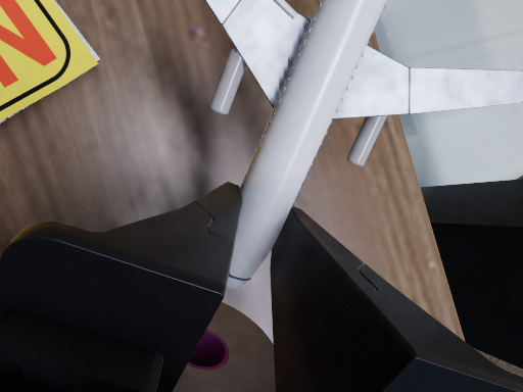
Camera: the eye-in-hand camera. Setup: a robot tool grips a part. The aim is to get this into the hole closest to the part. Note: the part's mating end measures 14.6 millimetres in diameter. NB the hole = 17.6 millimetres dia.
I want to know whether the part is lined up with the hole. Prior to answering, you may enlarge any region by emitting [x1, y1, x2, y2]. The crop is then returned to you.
[60, 92, 360, 392]
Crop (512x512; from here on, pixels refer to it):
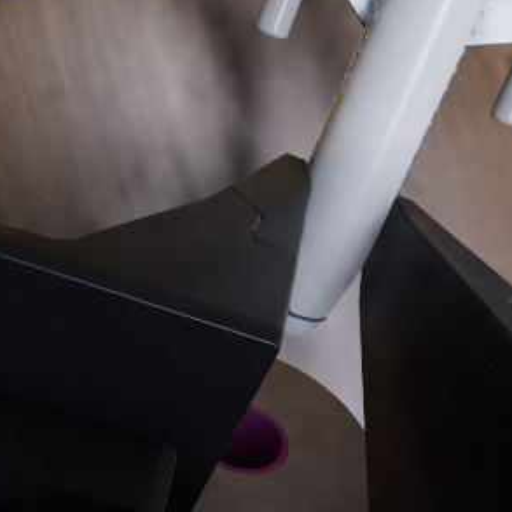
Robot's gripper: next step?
Tilt the part's rear end 6° closer to the camera, pivoting on its leading end. Shift the part 6 mm farther from the camera. Then slide it straight in.
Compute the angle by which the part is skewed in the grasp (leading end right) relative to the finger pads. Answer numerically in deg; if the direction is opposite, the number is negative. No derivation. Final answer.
1
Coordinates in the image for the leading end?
[284, 333]
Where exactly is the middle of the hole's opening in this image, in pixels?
[239, 434]
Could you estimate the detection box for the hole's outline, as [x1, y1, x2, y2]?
[194, 403, 282, 469]
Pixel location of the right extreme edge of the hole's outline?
[281, 452]
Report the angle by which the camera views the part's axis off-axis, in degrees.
64
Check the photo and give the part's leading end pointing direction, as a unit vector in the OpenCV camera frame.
[-0.38, 0.89, 0.24]
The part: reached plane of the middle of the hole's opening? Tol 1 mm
No
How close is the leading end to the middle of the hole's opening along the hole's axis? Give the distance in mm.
28 mm
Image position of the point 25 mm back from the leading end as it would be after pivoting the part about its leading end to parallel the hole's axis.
[334, 210]
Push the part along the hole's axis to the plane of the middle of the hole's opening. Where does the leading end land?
[233, 455]
